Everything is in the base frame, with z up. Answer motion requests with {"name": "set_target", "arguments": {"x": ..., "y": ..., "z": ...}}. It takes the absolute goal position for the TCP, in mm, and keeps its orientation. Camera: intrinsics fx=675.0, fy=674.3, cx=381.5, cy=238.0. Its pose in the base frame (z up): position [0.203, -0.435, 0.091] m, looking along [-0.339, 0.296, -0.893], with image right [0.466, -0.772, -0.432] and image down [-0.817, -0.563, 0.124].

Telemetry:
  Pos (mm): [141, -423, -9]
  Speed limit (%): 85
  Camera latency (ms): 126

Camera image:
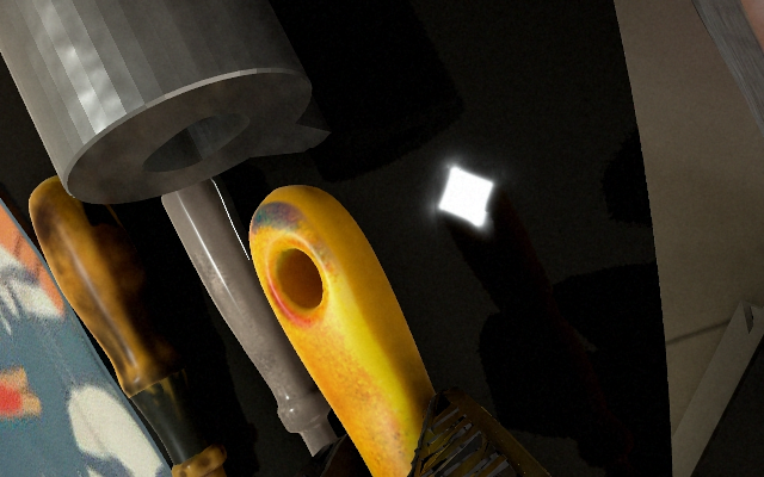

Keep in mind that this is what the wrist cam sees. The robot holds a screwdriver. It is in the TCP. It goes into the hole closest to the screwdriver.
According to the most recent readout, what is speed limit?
85%
